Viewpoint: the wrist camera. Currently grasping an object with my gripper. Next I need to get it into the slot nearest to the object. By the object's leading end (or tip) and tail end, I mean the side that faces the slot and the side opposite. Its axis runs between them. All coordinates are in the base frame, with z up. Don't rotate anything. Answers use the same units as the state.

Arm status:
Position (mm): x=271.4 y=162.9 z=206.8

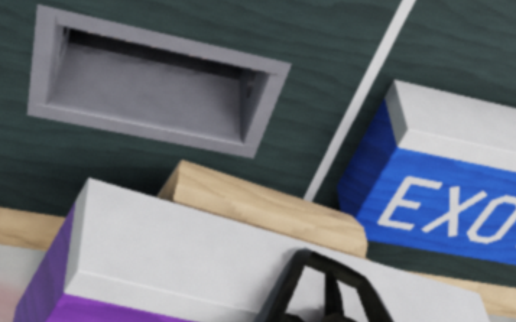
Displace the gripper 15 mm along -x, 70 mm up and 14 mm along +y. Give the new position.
x=256.4 y=176.9 z=276.8
